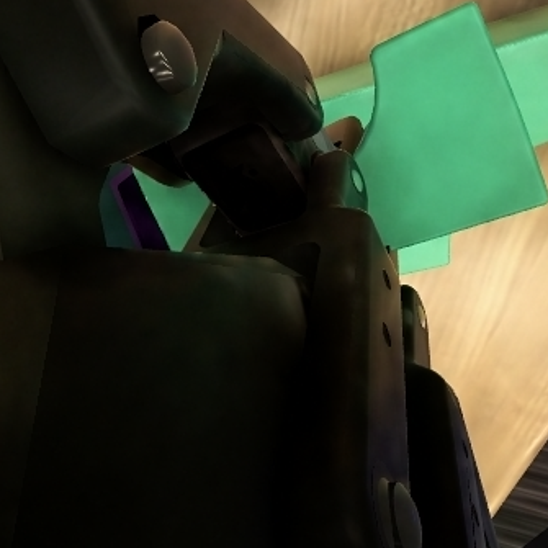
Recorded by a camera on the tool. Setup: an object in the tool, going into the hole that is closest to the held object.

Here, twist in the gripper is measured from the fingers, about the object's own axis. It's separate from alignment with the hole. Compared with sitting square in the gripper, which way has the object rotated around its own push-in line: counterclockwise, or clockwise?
It has rotated clockwise, by 10 degrees.

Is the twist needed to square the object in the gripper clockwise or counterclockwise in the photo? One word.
counterclockwise

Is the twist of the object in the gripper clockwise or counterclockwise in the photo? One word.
clockwise

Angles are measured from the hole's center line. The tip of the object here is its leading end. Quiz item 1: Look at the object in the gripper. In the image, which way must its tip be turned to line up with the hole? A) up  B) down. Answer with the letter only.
A

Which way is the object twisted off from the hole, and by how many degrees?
Clockwise, 8°

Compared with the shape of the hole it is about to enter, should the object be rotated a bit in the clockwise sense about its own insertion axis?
No

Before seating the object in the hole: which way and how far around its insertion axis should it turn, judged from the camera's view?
counterclockwise 8°

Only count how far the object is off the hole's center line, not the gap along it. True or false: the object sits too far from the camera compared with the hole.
False
